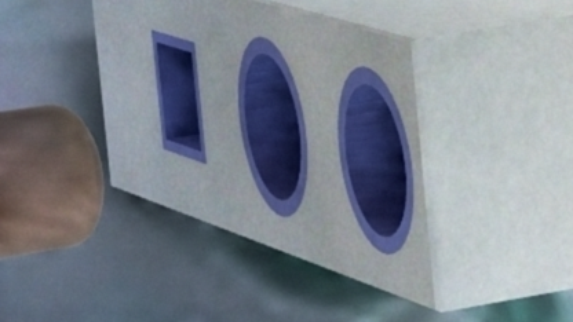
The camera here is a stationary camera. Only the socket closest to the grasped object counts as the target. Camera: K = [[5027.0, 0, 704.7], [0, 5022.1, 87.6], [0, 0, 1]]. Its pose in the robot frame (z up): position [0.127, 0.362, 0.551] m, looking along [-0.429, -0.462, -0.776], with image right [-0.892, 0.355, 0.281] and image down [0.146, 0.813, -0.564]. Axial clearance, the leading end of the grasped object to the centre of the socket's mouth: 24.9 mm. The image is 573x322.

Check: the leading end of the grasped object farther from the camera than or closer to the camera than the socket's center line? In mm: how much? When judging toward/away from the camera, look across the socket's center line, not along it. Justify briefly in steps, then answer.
Leading end at [95, 169], socket at [272, 126]
Gap along the axis ≈ 24.9 mm
Pushed straight in, it lands at [289, 138]
Its miss has a component of 14.7 px closer to the camera
Scale that way ≈ 2.9 px/mm
Offset = 14.7 / 2.9 = 5.1 mm
Answer: Closer, 5.1 mm

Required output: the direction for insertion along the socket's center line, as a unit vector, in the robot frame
[-1.00, 0.00, 0.00]

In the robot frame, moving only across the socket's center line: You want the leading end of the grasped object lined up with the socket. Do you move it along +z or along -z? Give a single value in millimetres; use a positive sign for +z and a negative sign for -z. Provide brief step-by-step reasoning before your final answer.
Move down in the image ≈ -1.7 mm, along [0.00, 0.86, -0.52]
Move farther from the camera ≈ 5.1 mm, along [0.00, -0.52, -0.86]
z: -1.7 × -0.52 + 5.1 × -0.86 = -3.5 mm
Answer: -3.5

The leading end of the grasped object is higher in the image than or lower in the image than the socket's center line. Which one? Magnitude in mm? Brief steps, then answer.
Leading end at [95, 169], socket at [272, 126]
Gap along the axis ≈ 24.9 mm
Pushed straight in, it lands at [289, 138]
Its miss has a component of 14.0 px down in the image
Scale that way ≈ 8.23 px/mm
Offset = 14.0 / 8.23 = 1.7 mm
Answer: Lower, 1.7 mm

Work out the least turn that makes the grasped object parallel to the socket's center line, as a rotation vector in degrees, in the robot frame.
[0, 0, 0]

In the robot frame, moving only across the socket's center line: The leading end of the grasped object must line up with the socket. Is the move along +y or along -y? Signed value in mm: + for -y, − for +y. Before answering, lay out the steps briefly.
Move down in the image ≈ -1.7 mm, along [0.00, 0.86, -0.52]
Move farther from the camera ≈ 5.1 mm, along [0.00, -0.52, -0.86]
y: -1.7 × 0.86 + 5.1 × -0.52 = -4.1 mm
Answer: 4.1

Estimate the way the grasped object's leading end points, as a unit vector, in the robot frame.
[-1.00, 0.00, 0.00]

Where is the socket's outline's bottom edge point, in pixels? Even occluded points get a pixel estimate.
[284, 200]

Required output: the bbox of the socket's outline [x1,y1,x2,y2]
[244, 53, 300, 200]

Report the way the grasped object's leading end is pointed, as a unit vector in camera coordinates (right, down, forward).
[0.89, -0.14, 0.43]
